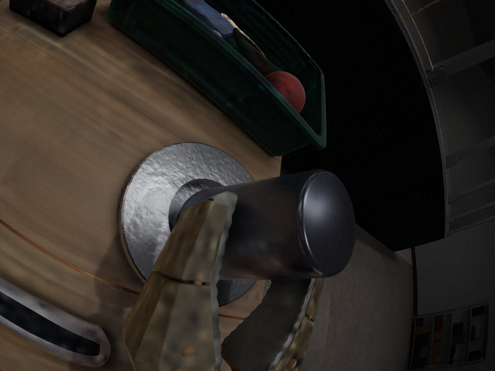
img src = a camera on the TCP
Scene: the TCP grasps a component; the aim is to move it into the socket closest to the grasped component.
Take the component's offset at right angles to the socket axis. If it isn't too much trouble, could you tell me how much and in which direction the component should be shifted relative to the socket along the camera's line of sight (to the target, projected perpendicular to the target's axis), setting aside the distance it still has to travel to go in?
3 mm away from the camera
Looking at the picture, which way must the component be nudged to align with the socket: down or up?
Up
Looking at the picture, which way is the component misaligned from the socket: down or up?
Down
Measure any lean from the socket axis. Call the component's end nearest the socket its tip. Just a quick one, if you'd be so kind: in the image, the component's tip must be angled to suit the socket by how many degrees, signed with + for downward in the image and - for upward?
+4°
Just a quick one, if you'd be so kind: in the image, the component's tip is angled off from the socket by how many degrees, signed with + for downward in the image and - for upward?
-4°
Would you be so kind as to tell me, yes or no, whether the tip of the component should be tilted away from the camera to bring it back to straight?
No
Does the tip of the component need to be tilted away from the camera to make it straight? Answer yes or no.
no
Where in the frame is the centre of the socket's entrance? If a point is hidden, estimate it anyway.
(210, 220)
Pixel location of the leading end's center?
(218, 233)
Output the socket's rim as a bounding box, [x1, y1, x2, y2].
[168, 178, 244, 265]
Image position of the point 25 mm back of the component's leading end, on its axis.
(235, 232)
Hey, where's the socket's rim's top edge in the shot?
(198, 178)
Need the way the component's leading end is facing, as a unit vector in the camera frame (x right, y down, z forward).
[-0.60, 0.22, 0.77]
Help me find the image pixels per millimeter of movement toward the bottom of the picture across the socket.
1.2
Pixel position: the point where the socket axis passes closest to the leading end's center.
(217, 218)
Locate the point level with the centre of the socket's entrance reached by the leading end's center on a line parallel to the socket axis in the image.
(211, 235)
